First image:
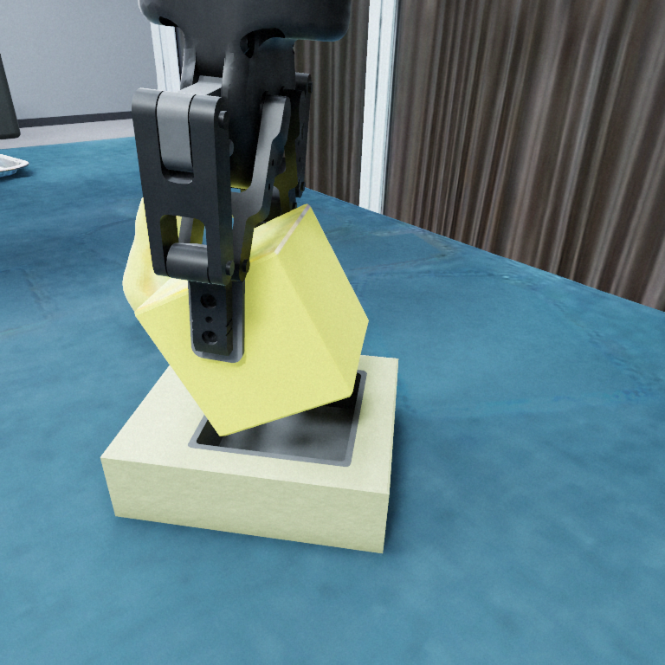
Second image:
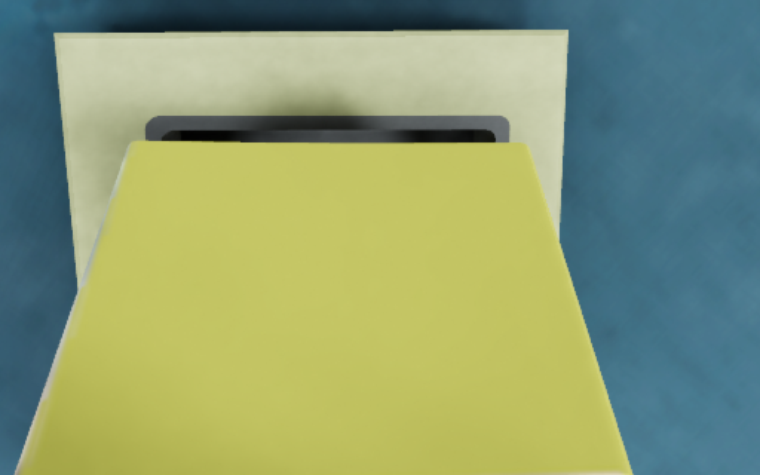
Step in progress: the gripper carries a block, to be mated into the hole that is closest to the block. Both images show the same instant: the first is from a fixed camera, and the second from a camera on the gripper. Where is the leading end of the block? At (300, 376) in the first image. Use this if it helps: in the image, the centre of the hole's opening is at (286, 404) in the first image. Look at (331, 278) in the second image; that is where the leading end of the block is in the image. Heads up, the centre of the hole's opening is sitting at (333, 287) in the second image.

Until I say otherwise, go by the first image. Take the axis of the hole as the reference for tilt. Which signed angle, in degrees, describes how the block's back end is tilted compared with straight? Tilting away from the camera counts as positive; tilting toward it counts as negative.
+8°
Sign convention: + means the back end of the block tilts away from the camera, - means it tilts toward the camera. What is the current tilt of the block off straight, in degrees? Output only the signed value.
+8
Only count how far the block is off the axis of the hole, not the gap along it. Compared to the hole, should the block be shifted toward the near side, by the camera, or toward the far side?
Toward the far side, 1.1 mm.
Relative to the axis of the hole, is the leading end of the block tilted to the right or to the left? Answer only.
Right
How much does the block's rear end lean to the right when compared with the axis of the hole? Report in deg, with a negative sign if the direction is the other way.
-27
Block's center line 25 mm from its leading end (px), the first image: (276, 335)
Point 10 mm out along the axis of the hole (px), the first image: (285, 389)
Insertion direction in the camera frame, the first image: [-0.02, 0.87, 0.50]
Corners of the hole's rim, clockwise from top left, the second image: (159, 131), (496, 126), (488, 428), (180, 440)
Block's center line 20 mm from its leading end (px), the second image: (332, 353)
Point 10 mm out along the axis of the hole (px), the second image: (334, 301)
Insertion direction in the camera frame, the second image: [-0.07, -0.23, 0.97]
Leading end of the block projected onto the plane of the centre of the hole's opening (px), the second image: (330, 255)
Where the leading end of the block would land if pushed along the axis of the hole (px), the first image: (300, 405)
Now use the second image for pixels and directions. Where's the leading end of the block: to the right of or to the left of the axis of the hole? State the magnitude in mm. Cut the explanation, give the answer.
Left, 0.3 mm
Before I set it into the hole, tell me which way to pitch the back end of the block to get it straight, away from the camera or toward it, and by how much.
Toward the camera by 28°
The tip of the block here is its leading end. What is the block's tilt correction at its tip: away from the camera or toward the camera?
The tip needs 28° away from the camera.
